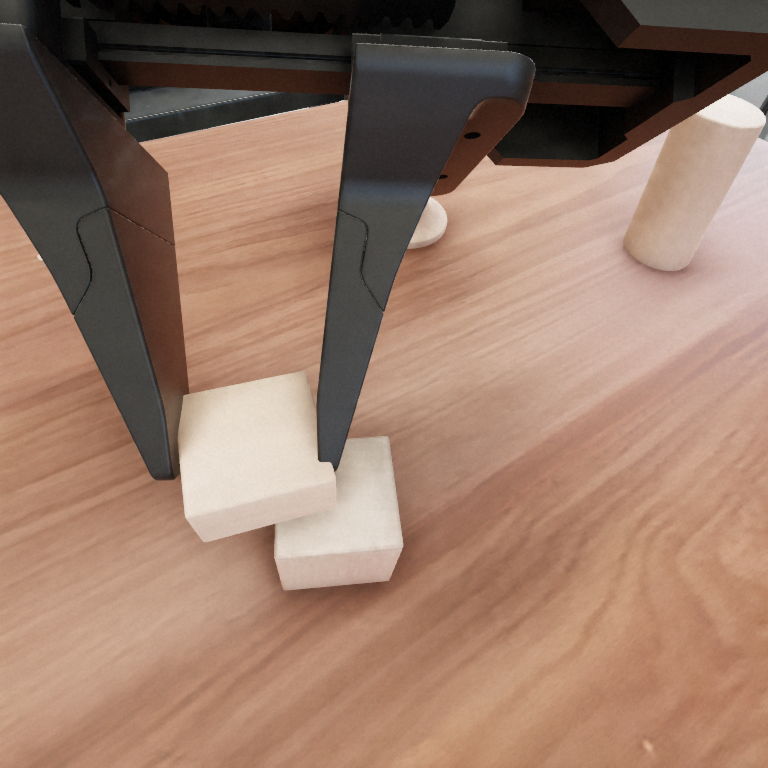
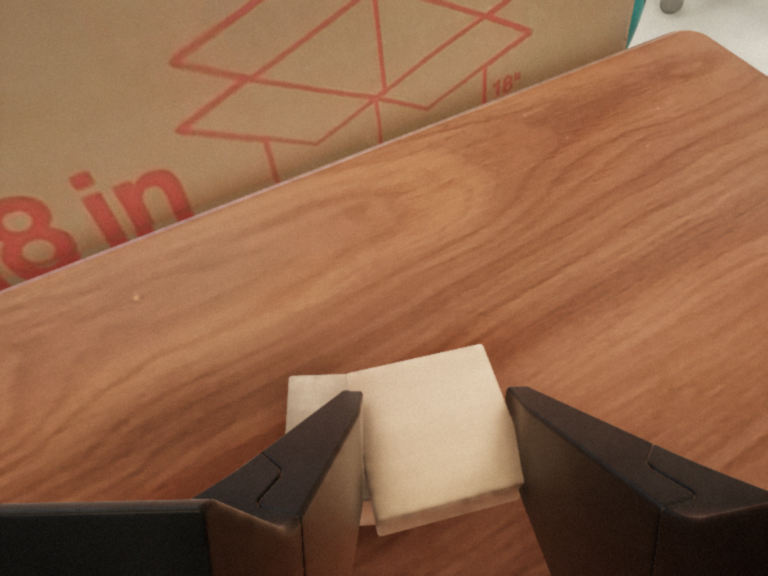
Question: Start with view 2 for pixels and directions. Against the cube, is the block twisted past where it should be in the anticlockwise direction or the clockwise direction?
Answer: anticlockwise
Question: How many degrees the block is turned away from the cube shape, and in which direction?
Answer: 12° counterclockwise
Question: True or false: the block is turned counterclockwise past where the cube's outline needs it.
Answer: True
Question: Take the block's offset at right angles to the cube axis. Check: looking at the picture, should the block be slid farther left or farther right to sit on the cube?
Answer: Farther left
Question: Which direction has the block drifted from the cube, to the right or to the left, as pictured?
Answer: It has drifted to the right.
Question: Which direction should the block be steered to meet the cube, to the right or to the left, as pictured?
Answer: It should be steered to the left.
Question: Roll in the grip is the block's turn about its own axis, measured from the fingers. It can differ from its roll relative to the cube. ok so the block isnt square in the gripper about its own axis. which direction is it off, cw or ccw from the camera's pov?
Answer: ccw
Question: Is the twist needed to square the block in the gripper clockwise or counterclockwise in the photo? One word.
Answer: clockwise
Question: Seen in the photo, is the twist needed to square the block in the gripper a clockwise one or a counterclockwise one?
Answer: It's a clockwise twist.
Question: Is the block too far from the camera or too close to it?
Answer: Too close to the camera, by 4.9 mm.
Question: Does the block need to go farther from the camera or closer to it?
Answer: Farther from the camera, by 4.9 mm.
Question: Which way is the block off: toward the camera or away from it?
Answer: Toward the camera, 4.9 mm.
